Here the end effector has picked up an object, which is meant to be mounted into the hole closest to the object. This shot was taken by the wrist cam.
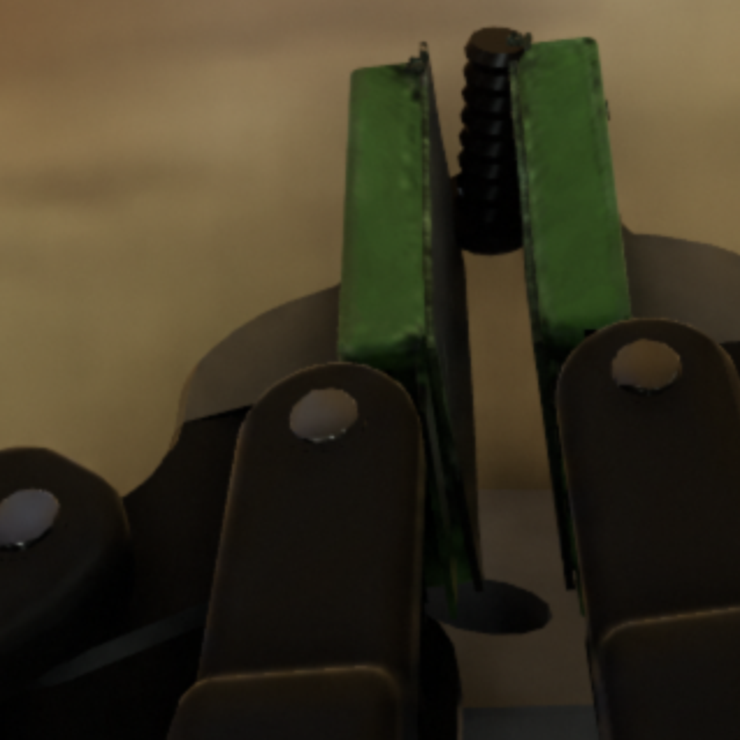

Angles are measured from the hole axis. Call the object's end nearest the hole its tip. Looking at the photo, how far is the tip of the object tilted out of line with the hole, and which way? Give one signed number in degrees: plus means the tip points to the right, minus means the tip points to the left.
2°

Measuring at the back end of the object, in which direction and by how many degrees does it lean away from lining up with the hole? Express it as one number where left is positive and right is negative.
+2°

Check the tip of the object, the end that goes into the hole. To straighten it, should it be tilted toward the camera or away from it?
Toward the camera

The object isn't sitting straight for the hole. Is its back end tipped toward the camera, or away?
Toward

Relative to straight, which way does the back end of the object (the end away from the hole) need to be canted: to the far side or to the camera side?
Far side

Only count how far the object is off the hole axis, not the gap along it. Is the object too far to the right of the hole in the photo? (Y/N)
N

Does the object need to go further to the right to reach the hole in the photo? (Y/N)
Y

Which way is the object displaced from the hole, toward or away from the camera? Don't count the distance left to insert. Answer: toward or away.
toward

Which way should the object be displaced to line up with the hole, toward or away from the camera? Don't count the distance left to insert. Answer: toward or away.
away

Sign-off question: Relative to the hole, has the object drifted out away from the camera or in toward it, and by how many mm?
In toward the camera, 8 mm
